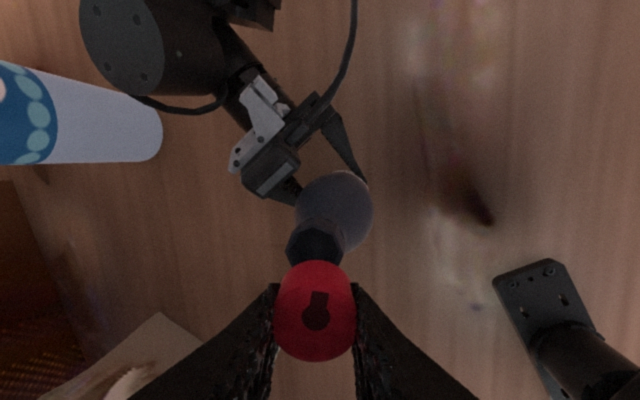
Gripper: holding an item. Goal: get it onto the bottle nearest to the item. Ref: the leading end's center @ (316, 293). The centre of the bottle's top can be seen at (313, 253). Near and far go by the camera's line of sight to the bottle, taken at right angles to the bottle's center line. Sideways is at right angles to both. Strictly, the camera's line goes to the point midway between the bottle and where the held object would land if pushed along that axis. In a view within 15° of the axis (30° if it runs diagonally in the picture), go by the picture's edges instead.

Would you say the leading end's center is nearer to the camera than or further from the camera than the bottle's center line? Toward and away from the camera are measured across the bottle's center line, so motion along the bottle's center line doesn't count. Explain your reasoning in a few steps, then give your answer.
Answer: Leading end at (316, 293), bottle at (313, 253)
Gap along the axis ≈ 4.6 mm
Pushed straight on, it lands at (318, 287)
Its miss has a component of 29.7 px further from the camera
Scale that way ≈ 2.03 px/mm
Offset = 29.7 / 2.03 = 14.6 mm
Final answer: further

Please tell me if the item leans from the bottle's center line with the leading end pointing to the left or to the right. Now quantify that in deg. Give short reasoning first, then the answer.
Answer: Leading end at (316, 293)
10 mm back along its center line: (315, 308)
If it were straight, that would be at (311, 308)
The difference has a component of 4.0 px to the right
At about 2.59 px/mm, that's 4.0 / 2.59 = 1.5 mm
Its rear end leans asin(1.5 / 10) = 9° that way, so its leading end points to the left
Final answer: left, 9 deg
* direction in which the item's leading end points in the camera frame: [0.02, -0.19, 0.98]
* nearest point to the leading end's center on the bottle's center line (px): (311, 257)
